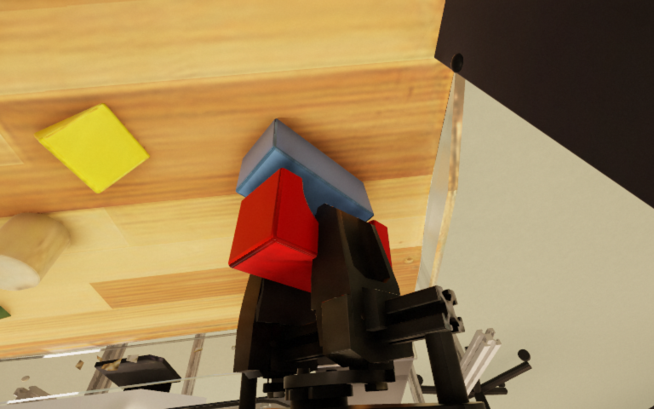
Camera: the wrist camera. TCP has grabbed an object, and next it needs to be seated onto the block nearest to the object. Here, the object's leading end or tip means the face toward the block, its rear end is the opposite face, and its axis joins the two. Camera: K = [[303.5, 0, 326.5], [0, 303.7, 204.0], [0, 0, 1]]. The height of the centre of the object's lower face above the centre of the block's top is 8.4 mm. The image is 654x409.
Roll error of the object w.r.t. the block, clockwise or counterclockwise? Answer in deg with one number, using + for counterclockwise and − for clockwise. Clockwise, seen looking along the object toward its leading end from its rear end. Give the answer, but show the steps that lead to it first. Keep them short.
Across its leading end, its midline runs from [259, 185] to [364, 238]
Matched to the block, that would run from [259, 184] to [364, 238]
So it's rolled about 0°
=> 0

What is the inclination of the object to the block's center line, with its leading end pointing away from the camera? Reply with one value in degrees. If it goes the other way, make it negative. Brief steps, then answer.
If it were straight, the object would be seen about 41° from end-on
It's seen about 56° from end-on
Its rear end leans 56 - 41 = 15° away from the camera, so its leading end points toward the camera
=> -15

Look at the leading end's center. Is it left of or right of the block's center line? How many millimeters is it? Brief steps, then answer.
Leading end at [318, 215], block at [309, 204]
Gap along the axis ≈ 8.4 mm
Pushed straight on, it lands at [317, 203]
Its miss has a component of 8.2 px right
Scale that way ≈ 2.17 px/mm
Offset = 8.2 / 2.17 = 3.8 mm
=> 3.8 mm right

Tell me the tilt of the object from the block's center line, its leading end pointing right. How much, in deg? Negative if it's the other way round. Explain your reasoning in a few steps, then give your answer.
Leading end at [318, 215]
10 mm back along its center line: [318, 234]
If it were straight, that would be at [320, 230]
The difference has a component of 2.9 px left
At about 2.4 px/mm, that's 2.9 / 2.4 = 1.2 mm
Its rear end leans asin(1.2 / 10) = 7° that way, so its leading end points right
=> 7
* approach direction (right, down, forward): [-0.10, -0.63, 0.77]
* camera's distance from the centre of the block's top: 14.0 cm
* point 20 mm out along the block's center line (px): [311, 235]
